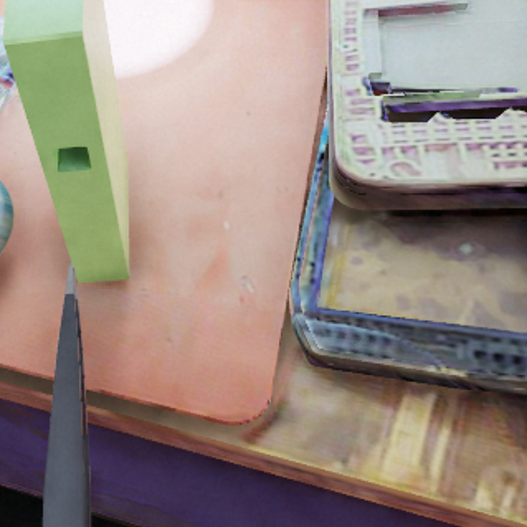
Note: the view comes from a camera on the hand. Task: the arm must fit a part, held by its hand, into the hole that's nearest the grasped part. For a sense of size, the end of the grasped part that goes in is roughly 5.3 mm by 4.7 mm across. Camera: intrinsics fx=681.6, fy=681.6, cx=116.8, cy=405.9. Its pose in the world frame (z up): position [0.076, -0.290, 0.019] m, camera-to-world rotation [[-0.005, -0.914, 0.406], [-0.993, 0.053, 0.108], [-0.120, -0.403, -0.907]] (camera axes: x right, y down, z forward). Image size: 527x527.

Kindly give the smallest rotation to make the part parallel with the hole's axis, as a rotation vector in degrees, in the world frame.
[0, 5, 1]
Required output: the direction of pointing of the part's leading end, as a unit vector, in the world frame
[1.00, -0.01, 0.09]
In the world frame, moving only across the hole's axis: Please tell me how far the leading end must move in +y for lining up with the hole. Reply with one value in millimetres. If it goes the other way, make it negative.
0.2
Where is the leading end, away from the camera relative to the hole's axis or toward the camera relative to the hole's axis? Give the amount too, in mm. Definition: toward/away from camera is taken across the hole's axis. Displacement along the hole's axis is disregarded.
away, 2.2 mm
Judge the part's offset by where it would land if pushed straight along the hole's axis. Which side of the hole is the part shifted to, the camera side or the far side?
The far side, 2.2 mm.
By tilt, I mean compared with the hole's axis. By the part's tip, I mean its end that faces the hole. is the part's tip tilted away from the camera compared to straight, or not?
no
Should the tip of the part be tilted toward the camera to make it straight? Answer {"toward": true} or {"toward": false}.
{"toward": false}
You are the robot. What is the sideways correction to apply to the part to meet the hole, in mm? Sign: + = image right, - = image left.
-0.6 mm
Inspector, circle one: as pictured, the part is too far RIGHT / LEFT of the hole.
Right
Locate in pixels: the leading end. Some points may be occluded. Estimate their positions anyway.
(72, 265)
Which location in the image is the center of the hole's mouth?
(72, 159)
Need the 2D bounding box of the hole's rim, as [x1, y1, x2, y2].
[51, 145, 92, 172]
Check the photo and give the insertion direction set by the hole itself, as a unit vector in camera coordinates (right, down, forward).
[0.00, -0.91, 0.41]
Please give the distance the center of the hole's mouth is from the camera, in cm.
14.9 cm
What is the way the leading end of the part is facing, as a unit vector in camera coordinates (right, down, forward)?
[0.00, -0.95, 0.33]
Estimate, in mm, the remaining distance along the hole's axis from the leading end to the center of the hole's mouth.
24.5 mm
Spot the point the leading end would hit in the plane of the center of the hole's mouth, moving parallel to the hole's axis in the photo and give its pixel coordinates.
(74, 167)
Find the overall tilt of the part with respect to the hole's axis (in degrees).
5 degrees
